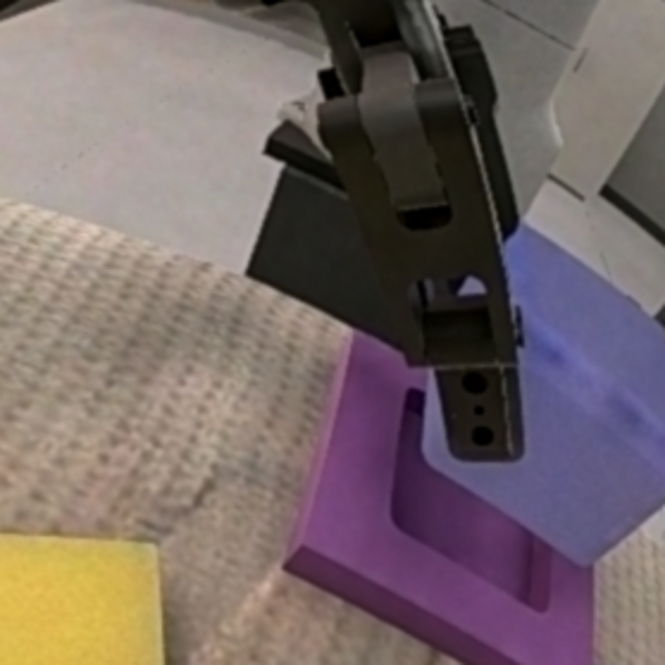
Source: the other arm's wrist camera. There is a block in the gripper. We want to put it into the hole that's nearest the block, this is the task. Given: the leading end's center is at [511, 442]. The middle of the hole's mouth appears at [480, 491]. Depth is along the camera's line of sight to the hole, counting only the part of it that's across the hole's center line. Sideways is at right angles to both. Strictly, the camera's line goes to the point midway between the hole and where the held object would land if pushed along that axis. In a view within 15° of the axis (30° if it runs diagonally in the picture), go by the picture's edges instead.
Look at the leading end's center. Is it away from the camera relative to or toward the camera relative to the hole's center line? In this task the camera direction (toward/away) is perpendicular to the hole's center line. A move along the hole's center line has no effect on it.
Toward

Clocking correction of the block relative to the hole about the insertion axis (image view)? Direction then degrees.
CCW 2.0 deg

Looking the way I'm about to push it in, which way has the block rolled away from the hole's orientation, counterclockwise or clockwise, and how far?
Clockwise, 2.0°.
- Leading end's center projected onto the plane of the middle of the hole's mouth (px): [469, 484]
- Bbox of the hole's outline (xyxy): [384, 379, 550, 620]
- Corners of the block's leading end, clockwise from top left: [432, 331], [579, 429], [586, 575], [415, 460]
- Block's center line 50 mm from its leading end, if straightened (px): [602, 342]

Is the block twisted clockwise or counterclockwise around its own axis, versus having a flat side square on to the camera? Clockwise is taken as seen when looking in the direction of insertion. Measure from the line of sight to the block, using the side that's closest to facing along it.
Counterclockwise
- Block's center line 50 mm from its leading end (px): [601, 341]
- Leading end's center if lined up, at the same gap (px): [522, 449]
